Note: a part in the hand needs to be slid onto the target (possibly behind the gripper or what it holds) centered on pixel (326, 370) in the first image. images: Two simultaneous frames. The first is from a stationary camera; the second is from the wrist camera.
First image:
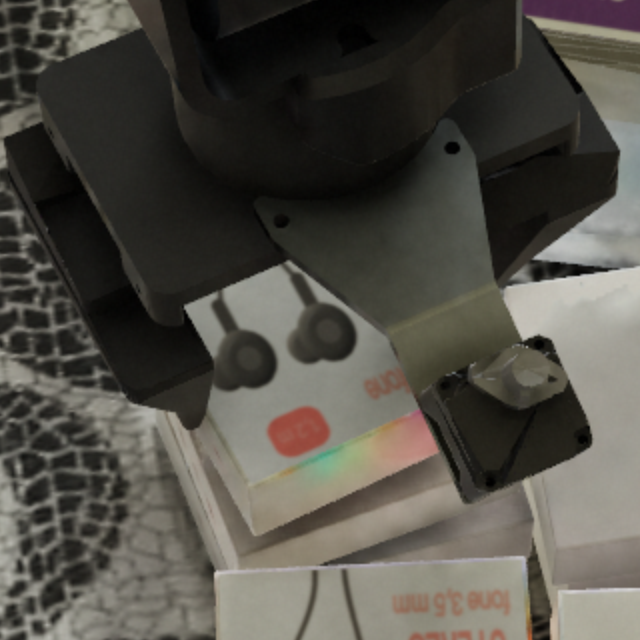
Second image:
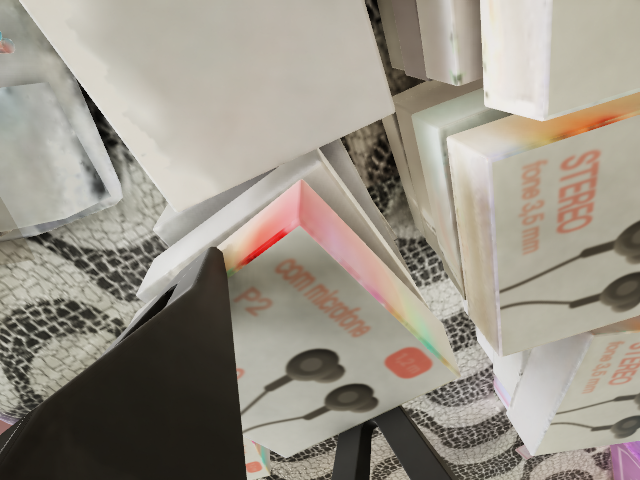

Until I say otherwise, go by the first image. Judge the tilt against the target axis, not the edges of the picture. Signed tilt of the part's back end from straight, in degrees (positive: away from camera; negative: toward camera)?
+7°
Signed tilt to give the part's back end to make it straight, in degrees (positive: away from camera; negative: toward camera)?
-7°
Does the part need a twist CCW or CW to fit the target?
It needs a 6° twist CW.
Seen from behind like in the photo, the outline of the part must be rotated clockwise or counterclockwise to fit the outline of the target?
clockwise
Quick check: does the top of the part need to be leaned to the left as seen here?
No.
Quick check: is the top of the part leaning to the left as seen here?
Yes.
